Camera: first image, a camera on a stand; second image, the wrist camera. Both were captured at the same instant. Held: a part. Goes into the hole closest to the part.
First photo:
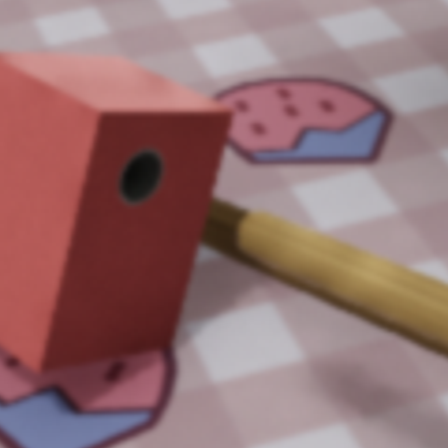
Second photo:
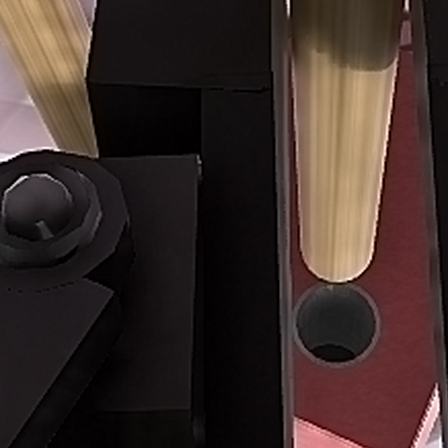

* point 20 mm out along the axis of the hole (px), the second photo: [344, 234]
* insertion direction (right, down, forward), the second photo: [0.00, 0.54, 0.84]
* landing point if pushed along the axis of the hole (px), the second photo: [330, 327]
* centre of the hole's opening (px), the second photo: [335, 323]
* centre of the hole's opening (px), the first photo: [141, 176]
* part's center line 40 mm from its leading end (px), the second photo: [344, 55]
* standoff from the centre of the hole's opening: 17.2 mm
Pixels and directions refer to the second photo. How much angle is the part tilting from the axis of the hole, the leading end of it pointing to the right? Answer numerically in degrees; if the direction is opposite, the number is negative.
1
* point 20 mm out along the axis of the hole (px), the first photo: [264, 243]
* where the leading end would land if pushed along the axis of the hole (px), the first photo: [143, 173]
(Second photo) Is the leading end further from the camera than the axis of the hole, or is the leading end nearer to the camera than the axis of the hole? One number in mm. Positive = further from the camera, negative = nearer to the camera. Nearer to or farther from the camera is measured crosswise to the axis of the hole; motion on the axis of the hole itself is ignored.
-0.4
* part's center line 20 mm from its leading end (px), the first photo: [395, 291]
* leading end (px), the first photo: [248, 229]
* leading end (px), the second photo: [336, 251]
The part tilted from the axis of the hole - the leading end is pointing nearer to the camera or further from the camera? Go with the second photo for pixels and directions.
further
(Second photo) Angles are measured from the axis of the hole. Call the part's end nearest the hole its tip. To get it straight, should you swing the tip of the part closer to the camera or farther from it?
closer
